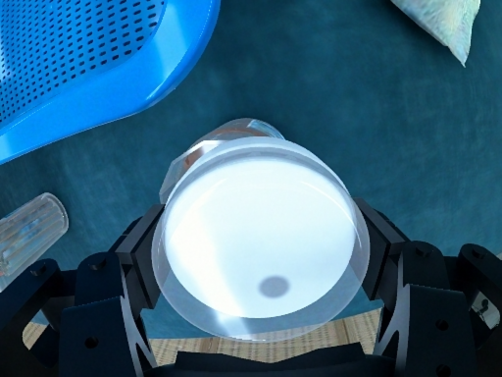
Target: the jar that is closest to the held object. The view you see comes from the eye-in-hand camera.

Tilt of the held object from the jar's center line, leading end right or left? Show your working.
Leading end at (258, 224)
30 mm back along its center line: (262, 272)
If it were straight, that would be at (252, 273)
The difference has a component of 8.8 px right
At about 3.43 px/mm, that's 8.8 / 3.43 = 2.6 mm
Its tail end leans asin(2.6 / 30) = 5° that way, so its leading end points left
Answer: Left
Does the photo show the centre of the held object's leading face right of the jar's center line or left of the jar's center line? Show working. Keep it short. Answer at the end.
Leading end at (258, 224), jar at (228, 212)
Gap along the axis ≈ 5.0 mm
Pushed straight on, it lands at (259, 218)
Its miss has a component of 31.8 px right
Scale that way ≈ 2.43 px/mm
Offset = 31.8 / 2.43 = 13.1 mm
Answer: Right
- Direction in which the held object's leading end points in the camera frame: [-0.01, -0.34, 0.94]
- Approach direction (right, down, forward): [0.09, -0.36, 0.93]
